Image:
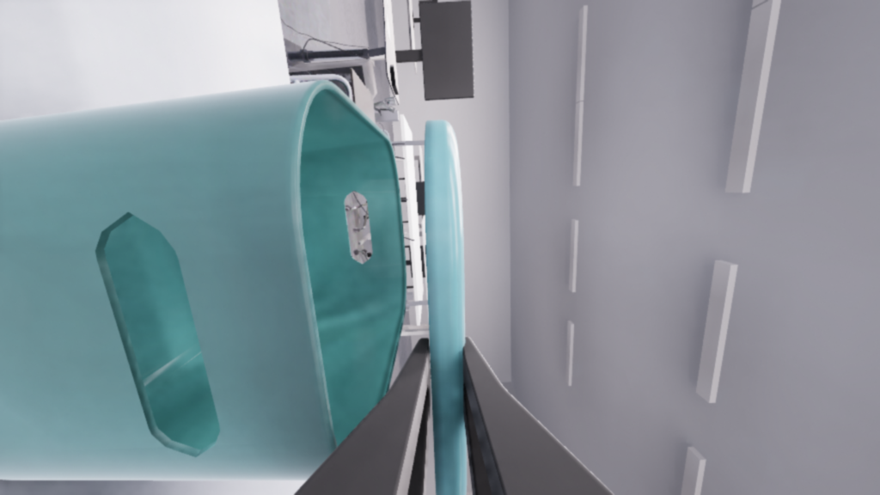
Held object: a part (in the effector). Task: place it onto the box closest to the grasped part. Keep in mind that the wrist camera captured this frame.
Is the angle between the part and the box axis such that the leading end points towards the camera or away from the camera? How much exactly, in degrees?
away, 1 degree
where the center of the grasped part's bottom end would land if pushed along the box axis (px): (388, 273)
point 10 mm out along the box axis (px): (399, 248)
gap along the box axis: 34 mm
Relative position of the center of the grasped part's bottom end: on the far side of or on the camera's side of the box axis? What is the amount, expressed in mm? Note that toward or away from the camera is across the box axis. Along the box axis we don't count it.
Hard to tell from this view: somewhere between 3 mm to the camera's side and 14 mm to the far side. A closer look or another angle would help.
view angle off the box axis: 80 degrees
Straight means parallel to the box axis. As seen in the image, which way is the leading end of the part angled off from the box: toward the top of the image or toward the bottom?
top
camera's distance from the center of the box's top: 21.4 cm
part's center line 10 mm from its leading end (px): (449, 270)
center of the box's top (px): (384, 249)
